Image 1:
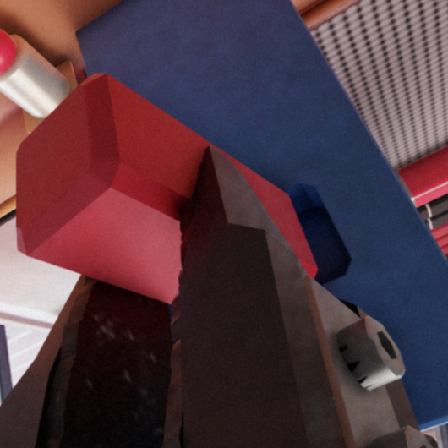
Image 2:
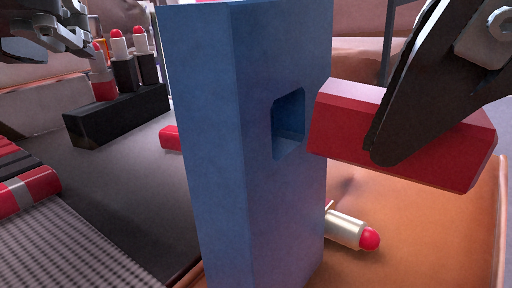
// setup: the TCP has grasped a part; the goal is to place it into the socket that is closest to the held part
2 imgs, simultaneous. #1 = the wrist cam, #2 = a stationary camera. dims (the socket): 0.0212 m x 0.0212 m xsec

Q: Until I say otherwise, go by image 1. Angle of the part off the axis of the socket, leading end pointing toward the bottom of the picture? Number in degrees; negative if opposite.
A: 4

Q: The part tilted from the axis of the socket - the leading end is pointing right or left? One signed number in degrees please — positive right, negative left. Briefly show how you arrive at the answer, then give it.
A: Leading end at (256, 257)
30 mm back along its center line: (140, 200)
If it were straight, that would be at (188, 201)
The difference has a component of 53.7 px left
At about 6.28 px/mm, that's 53.7 / 6.28 = 8.6 mm
Its rear end leans asin(8.6 / 30) = 17° that way, so its leading end points right
So: 17

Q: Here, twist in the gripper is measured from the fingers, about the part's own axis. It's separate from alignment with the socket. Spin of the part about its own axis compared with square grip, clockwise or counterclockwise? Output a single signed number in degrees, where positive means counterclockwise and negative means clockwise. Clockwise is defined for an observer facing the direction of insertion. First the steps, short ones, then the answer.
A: Across its leading end, its midline runs from (215, 283) to (302, 230)
Square in the fingers, that would run from (215, 284) to (302, 228)
So it's rolled about 2° clockwise
So: -2

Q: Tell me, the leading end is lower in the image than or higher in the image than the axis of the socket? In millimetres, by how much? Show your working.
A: Leading end at (256, 257), socket at (282, 244)
Gap along the axis ≈ 8.4 mm
Pushed straight in, it lands at (270, 268)
Its miss has a component of 22.3 px toward the bottom of the picture
Scale that way ≈ 4.83 px/mm
Offset = 22.3 / 4.83 = 4.6 mm
So: lower, 4.6 mm

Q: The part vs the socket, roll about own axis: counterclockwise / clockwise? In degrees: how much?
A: clockwise, 1°

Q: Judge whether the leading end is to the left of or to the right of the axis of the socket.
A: left
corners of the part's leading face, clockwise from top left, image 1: (204, 240), (285, 186), (322, 280), (227, 331)
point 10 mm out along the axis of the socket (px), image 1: (267, 229)
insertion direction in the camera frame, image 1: [0.45, 0.33, 0.83]
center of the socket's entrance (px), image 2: (289, 123)
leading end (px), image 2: (318, 114)
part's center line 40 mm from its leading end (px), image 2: (454, 146)
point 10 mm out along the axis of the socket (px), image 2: (316, 129)
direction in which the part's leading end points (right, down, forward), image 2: [-0.92, -0.26, 0.30]
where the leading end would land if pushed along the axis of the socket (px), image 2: (295, 110)

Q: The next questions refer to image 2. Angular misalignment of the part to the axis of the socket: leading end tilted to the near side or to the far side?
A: near side

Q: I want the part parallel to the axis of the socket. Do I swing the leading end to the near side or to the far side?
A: far side

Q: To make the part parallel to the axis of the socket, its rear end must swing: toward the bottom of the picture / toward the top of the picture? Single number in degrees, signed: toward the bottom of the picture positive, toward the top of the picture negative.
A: -3

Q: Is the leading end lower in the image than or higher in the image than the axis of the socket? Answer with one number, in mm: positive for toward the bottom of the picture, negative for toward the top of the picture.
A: -4.9
